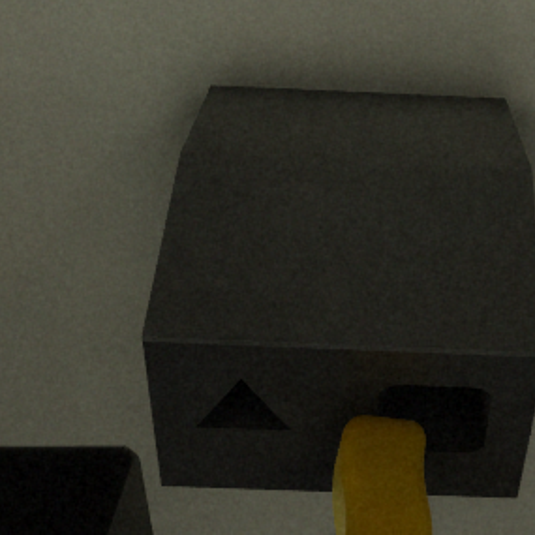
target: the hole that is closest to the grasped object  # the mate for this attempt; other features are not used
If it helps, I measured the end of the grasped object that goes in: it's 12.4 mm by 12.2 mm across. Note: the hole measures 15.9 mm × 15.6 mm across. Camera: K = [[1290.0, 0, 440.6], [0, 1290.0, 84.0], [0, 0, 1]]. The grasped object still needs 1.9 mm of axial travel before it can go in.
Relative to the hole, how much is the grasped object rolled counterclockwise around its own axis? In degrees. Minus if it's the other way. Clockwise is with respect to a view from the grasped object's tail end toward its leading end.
-7

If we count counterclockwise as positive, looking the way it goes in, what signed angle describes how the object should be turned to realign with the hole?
7°

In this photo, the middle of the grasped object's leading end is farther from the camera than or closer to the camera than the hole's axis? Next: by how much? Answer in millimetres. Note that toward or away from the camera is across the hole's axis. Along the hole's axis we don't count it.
farther, 0.5 mm

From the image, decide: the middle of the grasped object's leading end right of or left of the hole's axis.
left

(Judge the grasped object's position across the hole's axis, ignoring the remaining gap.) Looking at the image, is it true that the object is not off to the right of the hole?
Yes
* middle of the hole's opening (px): (432, 419)
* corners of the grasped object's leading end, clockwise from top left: (349, 407), (425, 414), (410, 457), (337, 451)
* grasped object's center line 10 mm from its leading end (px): (379, 497)
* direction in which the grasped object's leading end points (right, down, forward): [-0.02, -0.67, 0.74]
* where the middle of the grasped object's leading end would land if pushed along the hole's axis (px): (381, 421)
